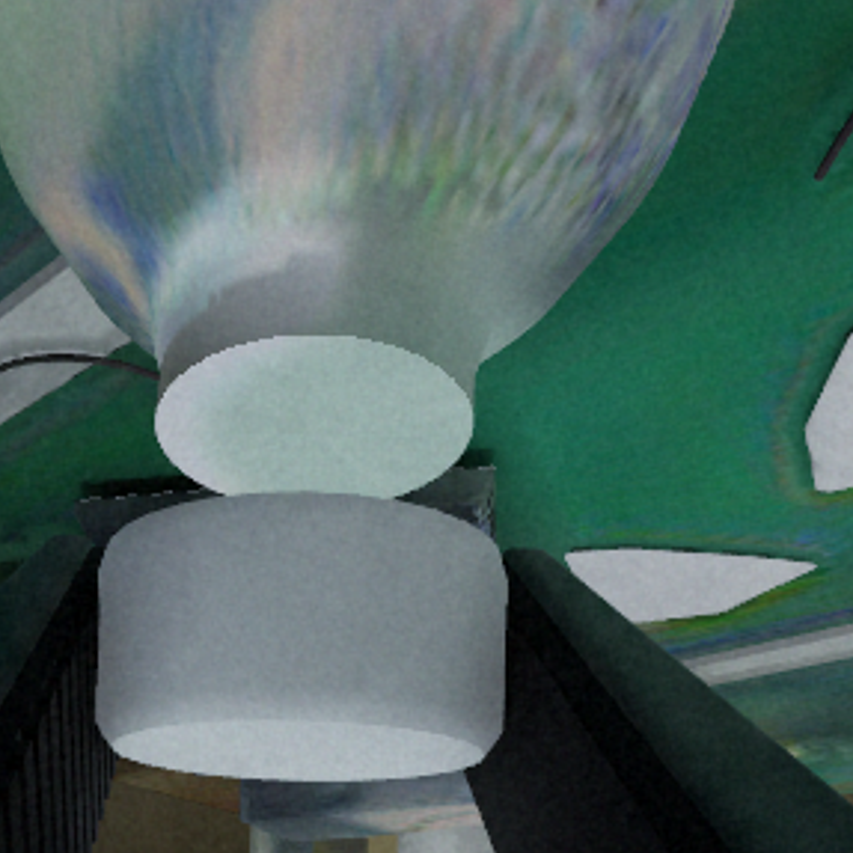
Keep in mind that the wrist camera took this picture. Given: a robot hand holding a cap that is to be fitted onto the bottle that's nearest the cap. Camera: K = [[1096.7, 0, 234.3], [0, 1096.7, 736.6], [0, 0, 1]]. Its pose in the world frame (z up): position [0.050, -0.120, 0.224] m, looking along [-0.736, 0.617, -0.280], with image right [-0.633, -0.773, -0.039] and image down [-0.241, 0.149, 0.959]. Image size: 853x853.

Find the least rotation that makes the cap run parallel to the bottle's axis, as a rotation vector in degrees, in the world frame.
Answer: [4, 5, 0]
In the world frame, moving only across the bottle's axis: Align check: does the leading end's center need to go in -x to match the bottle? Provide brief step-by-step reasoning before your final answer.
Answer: Move right ≈ 0.8 mm, along [-0.59, -0.81, 0.00]
Move away from the camera ≈ 2.0 mm, along [-0.81, 0.59, 0.00]
x: 0.8 × -0.59 + 2.0 × -0.81 = -2.1 mm
Answer: Yes
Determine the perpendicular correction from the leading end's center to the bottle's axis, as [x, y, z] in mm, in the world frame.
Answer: [-2.1, 0.6, 0.0]
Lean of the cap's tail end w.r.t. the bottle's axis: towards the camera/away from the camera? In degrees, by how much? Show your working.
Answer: If it were straight, the cap would be seen about 65° from end-on
It's seen about 71° from end-on
Its tail end leans 71 - 65 = 6° away from the camera, so its leading end points towards the camera
Answer: Away, 6°
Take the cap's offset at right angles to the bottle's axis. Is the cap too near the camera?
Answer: Yes
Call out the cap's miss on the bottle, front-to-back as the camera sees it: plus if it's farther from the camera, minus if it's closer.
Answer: -2.0 mm
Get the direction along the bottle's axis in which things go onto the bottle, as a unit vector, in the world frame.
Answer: [0.00, 0.00, -1.00]
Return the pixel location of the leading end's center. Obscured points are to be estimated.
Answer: (300, 568)
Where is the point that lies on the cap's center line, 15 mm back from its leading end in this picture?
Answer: (296, 732)
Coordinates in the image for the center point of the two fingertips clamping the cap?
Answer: (292, 648)
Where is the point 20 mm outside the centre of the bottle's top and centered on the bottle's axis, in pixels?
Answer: (308, 629)
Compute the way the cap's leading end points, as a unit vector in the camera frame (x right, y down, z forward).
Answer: [0.03, -0.98, 0.17]
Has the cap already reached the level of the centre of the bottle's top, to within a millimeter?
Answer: No
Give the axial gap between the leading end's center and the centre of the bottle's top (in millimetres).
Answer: 14.9 mm
